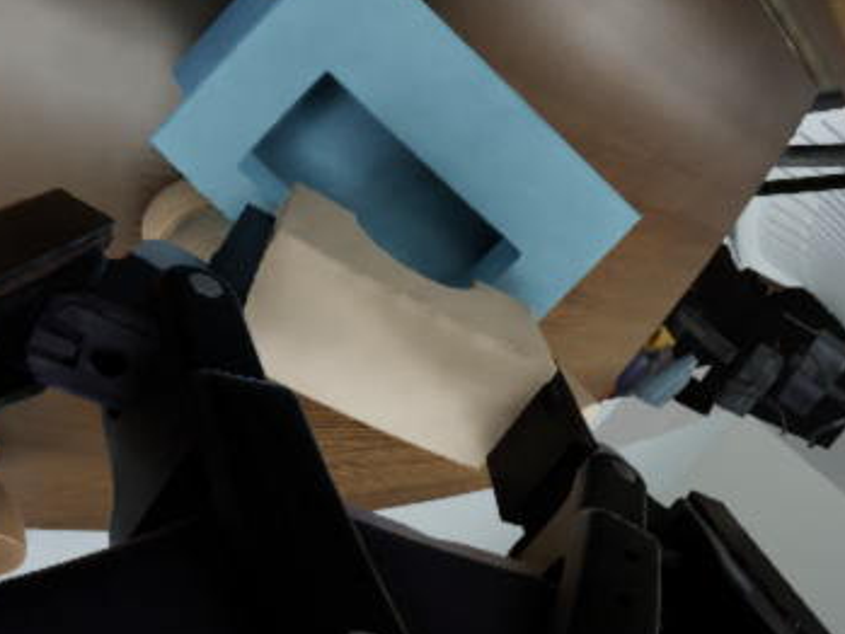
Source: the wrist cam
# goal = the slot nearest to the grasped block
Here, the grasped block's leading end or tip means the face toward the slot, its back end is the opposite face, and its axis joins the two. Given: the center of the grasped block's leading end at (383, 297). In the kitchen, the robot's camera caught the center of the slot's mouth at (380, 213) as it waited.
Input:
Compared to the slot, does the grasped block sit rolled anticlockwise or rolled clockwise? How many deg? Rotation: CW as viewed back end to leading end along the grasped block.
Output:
13° anticlockwise
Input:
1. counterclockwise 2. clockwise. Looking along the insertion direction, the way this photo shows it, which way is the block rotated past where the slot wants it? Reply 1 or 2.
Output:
1
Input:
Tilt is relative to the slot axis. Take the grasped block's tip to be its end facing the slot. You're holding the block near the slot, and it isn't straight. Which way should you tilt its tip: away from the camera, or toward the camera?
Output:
away
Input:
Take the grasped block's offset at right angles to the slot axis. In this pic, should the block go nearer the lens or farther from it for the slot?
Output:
Nearer
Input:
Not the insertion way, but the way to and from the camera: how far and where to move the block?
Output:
19 mm closer to the camera
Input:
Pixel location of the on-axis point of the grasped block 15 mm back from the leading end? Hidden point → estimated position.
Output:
(384, 329)
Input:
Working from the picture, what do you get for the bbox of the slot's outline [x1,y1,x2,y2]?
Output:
[234, 69, 523, 340]
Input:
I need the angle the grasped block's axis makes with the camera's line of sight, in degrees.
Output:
26
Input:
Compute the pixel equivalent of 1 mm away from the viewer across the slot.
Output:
4.3
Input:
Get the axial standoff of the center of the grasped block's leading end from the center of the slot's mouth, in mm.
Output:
3
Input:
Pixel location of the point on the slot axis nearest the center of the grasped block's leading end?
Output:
(381, 217)
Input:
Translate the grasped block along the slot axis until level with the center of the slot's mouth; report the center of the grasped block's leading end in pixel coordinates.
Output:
(383, 291)
